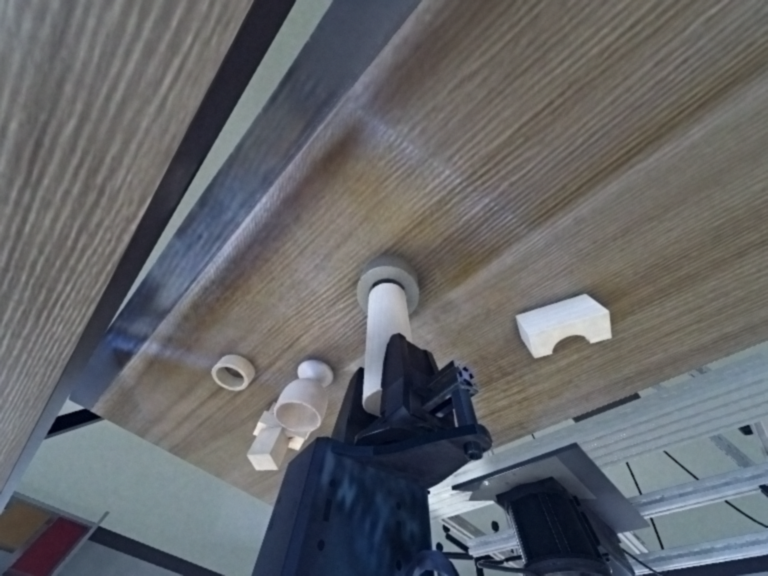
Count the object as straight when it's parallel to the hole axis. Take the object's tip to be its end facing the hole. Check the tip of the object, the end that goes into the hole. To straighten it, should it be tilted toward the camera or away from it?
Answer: Away from it

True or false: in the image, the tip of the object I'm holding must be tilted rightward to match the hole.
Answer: True

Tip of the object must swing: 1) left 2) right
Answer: 2
